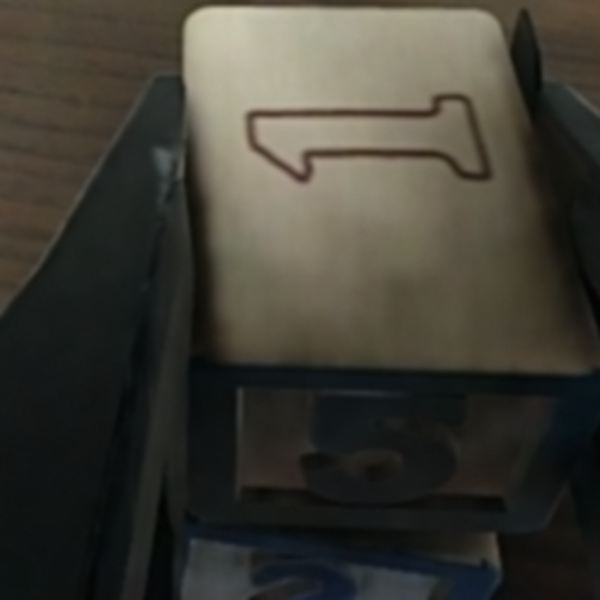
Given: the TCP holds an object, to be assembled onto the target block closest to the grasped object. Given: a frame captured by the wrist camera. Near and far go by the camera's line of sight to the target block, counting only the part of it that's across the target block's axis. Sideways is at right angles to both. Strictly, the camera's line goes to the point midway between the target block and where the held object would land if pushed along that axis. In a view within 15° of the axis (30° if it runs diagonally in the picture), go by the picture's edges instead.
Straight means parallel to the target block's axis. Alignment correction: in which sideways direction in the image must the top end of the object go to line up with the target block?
Right

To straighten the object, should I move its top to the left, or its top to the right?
Top to the right

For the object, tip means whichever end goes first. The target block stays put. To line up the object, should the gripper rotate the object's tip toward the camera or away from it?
Rotate the tip 5° toward the camera.

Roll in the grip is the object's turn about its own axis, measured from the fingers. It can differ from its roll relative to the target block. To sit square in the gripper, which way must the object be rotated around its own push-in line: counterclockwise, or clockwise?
It must be rotated clockwise, by 2 degrees.

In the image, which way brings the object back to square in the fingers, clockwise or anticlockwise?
clockwise

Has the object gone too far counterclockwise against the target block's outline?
Yes

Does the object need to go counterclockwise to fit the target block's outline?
No
